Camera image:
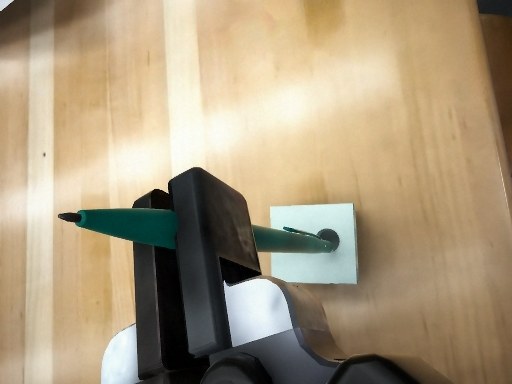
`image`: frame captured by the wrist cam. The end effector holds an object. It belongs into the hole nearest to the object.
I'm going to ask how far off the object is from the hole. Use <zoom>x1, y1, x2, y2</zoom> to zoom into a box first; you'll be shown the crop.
<zoom>280, 190, 380, 290</zoom>
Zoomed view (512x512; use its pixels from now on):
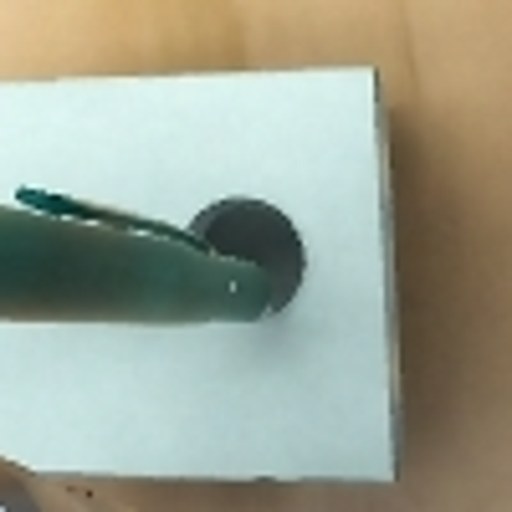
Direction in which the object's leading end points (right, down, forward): [0.44, 0.17, 0.88]
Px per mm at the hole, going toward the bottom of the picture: 10.2
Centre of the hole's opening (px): [241, 259]
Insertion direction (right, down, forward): [0.29, 0.13, 0.95]
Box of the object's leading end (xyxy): [212, 260, 273, 322]
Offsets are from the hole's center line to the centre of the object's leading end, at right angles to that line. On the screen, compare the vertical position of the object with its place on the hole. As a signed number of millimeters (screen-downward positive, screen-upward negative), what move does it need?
-3.1 mm
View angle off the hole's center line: 6°
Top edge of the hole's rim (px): [239, 196]
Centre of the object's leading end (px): [242, 291]
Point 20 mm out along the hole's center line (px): [218, 259]
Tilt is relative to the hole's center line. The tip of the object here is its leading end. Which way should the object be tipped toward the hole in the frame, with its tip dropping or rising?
rising
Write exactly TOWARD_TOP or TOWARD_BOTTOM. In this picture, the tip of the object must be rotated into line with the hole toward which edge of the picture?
TOWARD_TOP
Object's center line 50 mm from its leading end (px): [62, 268]
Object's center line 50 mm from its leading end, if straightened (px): [171, 301]
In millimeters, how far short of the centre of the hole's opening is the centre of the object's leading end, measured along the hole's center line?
Unclear when looking along the axis: probably 0 to 16 mm. A side view would settle it.
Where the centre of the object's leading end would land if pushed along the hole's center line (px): [244, 291]
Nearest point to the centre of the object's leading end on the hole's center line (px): [239, 259]
